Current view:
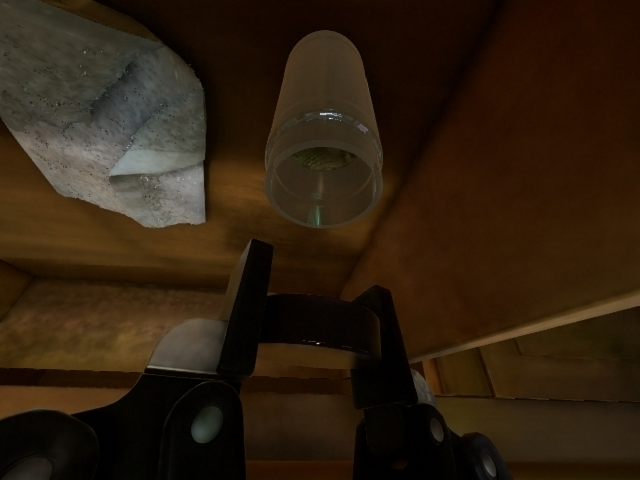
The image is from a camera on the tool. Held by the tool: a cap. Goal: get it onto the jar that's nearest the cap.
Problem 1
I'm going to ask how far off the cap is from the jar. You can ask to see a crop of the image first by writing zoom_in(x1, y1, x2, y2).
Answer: zoom_in(170, 80, 500, 410)
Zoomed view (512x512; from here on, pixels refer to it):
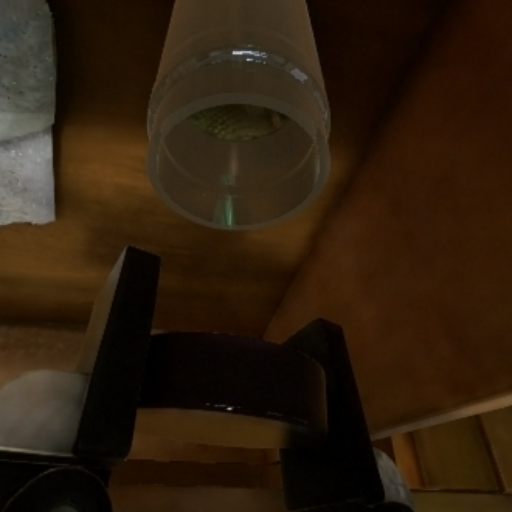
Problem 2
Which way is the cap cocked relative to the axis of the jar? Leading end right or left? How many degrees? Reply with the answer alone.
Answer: right, 3.5°
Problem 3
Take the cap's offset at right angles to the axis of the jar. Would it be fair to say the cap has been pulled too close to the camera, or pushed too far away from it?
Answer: pushed
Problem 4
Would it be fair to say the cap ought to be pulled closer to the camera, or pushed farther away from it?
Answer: pulled
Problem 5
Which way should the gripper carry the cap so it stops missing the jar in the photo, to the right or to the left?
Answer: It should carry it to the right.
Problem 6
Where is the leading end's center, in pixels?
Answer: (220, 370)
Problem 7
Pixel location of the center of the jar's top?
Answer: (237, 176)
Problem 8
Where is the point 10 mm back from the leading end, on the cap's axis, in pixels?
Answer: (215, 421)
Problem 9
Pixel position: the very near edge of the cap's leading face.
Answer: (219, 332)
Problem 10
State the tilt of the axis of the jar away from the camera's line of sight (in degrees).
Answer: 43.8°
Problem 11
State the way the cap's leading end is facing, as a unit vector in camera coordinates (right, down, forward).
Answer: [0.08, -0.82, 0.57]
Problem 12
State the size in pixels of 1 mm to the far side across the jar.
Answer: 3.5
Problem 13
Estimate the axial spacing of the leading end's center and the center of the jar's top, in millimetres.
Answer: 34 mm
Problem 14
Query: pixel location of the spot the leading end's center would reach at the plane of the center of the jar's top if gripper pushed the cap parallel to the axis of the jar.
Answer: (225, 244)
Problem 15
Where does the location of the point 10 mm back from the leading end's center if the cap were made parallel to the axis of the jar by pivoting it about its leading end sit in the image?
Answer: (218, 421)
